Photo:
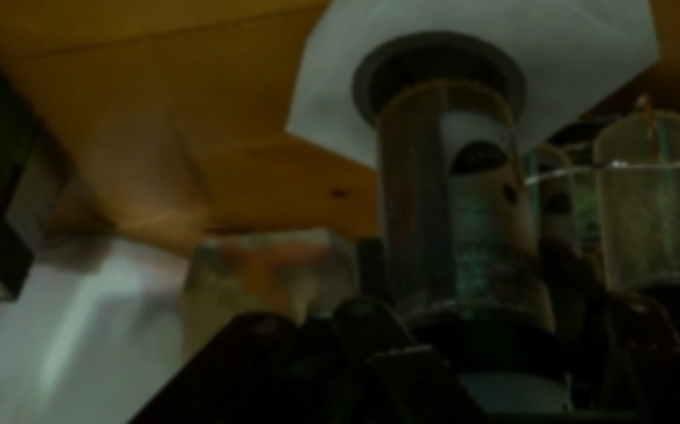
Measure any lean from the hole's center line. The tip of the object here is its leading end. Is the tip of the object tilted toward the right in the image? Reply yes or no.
no

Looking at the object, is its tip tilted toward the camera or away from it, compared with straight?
away

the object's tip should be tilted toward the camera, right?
yes

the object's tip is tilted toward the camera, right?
no

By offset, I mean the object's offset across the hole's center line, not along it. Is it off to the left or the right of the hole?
right
